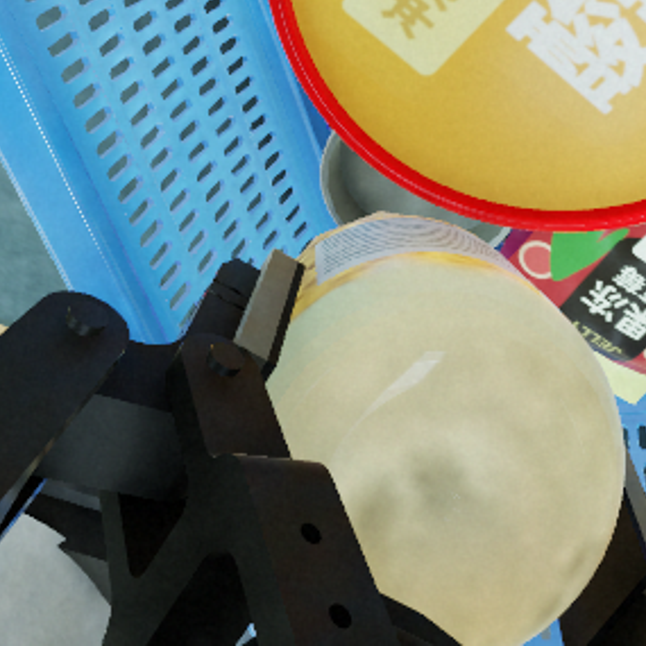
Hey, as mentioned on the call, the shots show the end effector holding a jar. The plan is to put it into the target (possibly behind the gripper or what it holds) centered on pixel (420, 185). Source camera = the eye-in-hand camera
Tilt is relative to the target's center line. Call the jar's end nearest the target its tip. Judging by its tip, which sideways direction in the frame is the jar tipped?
Left
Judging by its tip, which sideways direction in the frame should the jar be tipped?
Right
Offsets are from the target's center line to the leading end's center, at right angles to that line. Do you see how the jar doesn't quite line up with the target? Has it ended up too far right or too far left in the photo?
It's ended up too far right.
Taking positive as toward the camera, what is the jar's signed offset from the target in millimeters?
+5 mm
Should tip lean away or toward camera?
toward
